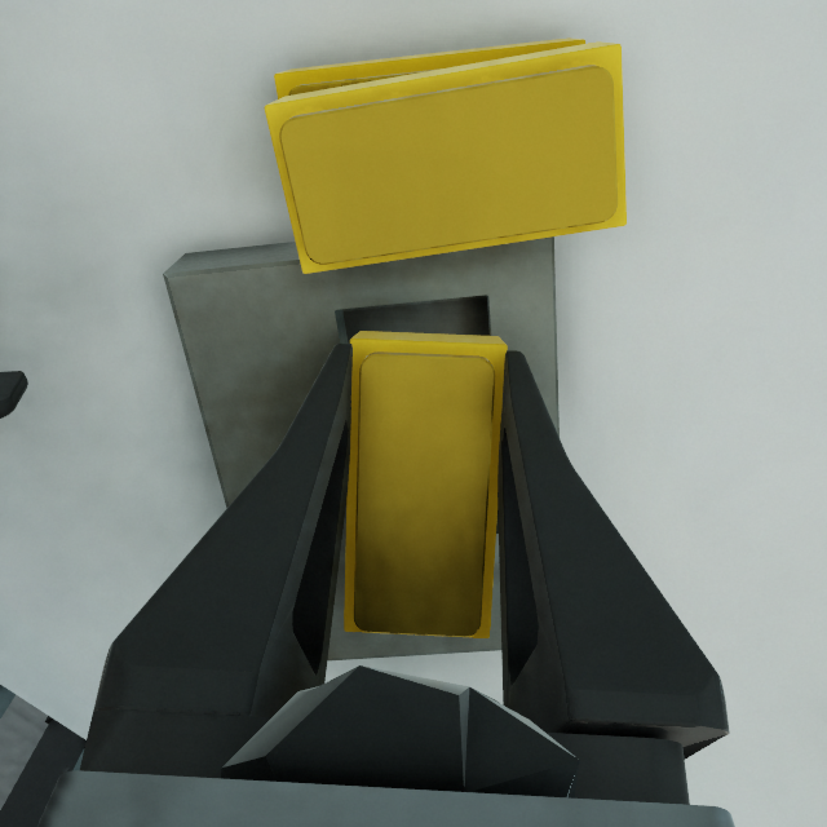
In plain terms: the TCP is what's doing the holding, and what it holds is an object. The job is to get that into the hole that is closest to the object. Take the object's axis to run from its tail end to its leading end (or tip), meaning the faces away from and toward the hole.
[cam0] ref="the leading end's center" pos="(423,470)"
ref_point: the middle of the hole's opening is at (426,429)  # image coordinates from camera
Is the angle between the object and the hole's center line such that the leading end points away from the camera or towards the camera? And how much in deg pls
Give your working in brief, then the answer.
If it were straight, the object would be seen about 32° from end-on
It's seen about 15° from end-on
Its tail end leans 32 - 15 = 17° towards the camera, so its leading end points away from the camera
Answer: Away, 17 degrees

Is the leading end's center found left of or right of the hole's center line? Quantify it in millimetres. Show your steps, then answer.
Leading end at (423,470), hole at (426,429)
Gap along the axis ≈ 19.5 mm
Pushed straight in, it lands at (425,429)
Its miss has a component of 1.0 px left
Scale that way ≈ 3.9 px/mm
Offset = 1.0 / 3.9 = 0.3 mm
Answer: Left, 0.3 mm

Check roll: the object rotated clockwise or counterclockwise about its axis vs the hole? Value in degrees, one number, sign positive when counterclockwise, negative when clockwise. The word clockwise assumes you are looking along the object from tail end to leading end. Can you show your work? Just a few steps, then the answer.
Across its leading end, its midline runs from (356,467) to (491,472)
Matched to the hole, that would run from (356,476) to (491,463)
So it's rolled about 8° clockwise
Answer: -8
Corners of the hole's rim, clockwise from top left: (334,310), (488,294), (505,533), (373,542)
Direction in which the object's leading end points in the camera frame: [0.03, -0.19, 0.98]
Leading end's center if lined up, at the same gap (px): (424,469)
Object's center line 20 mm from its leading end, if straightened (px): (422,520)
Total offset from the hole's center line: 0.2 mm
